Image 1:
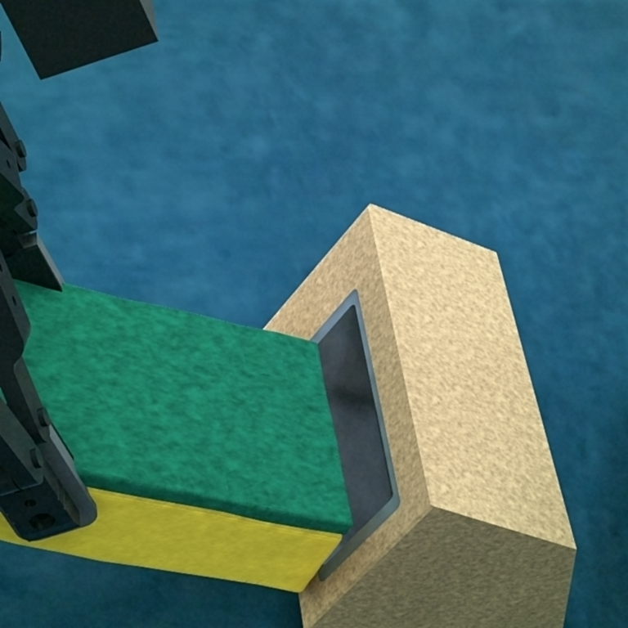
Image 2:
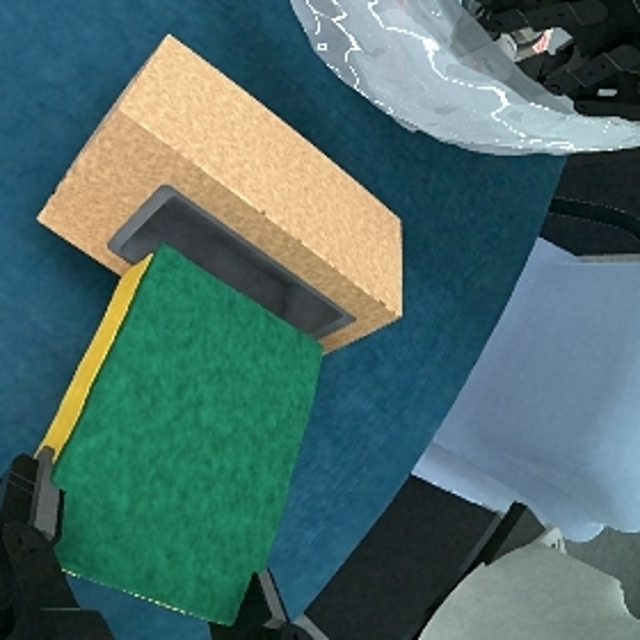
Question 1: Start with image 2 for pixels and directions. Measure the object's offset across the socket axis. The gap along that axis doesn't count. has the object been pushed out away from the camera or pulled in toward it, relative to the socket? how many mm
pushed out away from the camera, 11.6 mm

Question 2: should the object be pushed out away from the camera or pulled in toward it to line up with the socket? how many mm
pulled in toward the camera, 11.6 mm

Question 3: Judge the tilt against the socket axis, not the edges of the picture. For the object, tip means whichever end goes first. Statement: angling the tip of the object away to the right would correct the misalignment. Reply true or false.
false

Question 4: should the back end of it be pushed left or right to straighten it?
right

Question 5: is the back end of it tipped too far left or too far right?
left

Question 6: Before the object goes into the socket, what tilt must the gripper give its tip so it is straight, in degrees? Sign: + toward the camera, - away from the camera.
-6°

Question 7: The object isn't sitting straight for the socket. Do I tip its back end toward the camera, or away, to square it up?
Toward

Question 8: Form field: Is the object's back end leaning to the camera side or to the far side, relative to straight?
The back end leans 6° to the far side.
